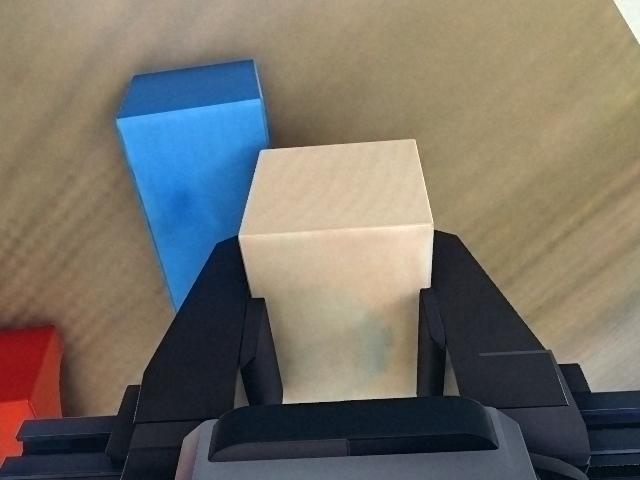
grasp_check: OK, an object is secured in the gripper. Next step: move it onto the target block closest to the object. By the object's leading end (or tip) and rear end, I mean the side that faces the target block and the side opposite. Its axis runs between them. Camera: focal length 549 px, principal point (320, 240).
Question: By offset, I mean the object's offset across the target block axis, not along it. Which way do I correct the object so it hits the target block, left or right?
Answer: left
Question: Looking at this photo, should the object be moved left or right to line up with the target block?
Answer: It should be moved left.
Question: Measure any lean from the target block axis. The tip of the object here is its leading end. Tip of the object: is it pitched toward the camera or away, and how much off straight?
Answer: Toward, 2.6°
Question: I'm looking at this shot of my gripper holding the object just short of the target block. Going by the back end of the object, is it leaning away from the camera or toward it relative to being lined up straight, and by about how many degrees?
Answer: Away from the camera, 2.6°
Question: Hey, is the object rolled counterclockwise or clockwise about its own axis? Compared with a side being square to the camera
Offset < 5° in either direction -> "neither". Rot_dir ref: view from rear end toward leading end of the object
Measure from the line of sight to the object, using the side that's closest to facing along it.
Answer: neither
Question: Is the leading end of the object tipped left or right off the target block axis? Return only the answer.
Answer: right
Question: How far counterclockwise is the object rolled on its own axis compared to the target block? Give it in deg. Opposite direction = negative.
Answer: 0.5
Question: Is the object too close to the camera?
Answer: No.
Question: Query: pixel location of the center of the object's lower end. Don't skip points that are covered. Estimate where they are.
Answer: (346, 264)
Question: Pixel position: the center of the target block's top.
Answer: (217, 232)
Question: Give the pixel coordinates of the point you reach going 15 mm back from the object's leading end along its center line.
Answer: (347, 311)
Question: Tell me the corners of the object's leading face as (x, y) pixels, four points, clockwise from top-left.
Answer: (259, 148), (415, 137), (411, 352), (296, 357)
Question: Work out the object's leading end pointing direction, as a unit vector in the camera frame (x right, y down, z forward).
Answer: [0.02, -0.61, 0.79]
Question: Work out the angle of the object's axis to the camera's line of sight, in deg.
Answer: 40.0
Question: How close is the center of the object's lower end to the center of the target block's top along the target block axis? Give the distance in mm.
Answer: 9.6 mm
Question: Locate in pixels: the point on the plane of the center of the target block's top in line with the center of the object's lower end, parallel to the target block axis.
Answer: (338, 241)
